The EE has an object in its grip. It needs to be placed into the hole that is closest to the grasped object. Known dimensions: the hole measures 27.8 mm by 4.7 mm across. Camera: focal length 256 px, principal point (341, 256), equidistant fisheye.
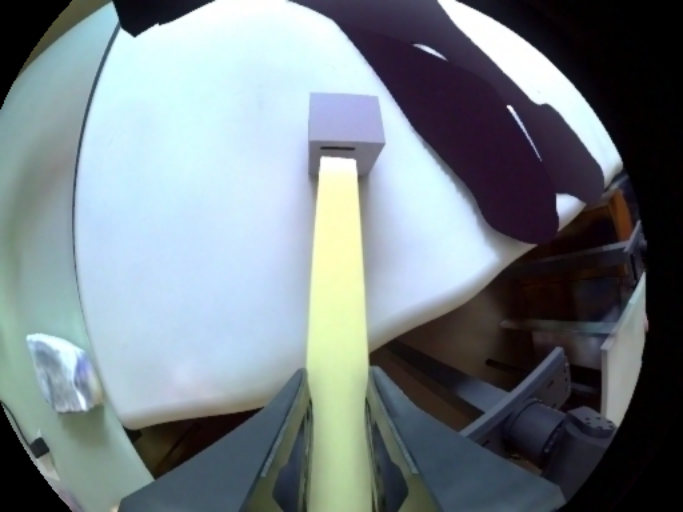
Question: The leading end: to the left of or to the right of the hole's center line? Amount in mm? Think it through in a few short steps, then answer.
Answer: Leading end at (338, 159), hole at (337, 148)
Gap along the axis ≈ 12.2 mm
Pushed straight in, it lands at (337, 146)
Its miss has a component of 0.2 px left
Scale that way ≈ 1.3 px/mm
Offset = 0.2 / 1.3 = 0.2 mm
=> 0.2 mm left
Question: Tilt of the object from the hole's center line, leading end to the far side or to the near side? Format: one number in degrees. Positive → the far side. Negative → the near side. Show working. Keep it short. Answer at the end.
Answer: If it were straight, the object would be seen about 61° from end-on
It's seen about 33° from end-on
Its tail end leans 61 - 33 = 28° to the near side, so its leading end points to the far side
=> 28
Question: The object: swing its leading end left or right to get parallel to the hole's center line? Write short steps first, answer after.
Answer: Leading end at (338, 159)
50 mm back along its center line: (338, 204)
If it were straight, that would be at (341, 223)
The difference has a component of 2.7 px left
At about 1.56 px/mm, that's 2.7 / 1.56 = 1.7 mm
Its tail end leans asin(1.7 / 50) = 2° that way, so its leading end points right
=> Left
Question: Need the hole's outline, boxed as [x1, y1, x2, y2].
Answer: [319, 146, 355, 150]
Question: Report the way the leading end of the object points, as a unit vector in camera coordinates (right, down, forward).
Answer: [0.00, -0.82, 0.58]
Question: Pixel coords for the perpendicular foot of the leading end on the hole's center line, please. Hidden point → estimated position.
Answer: (338, 161)
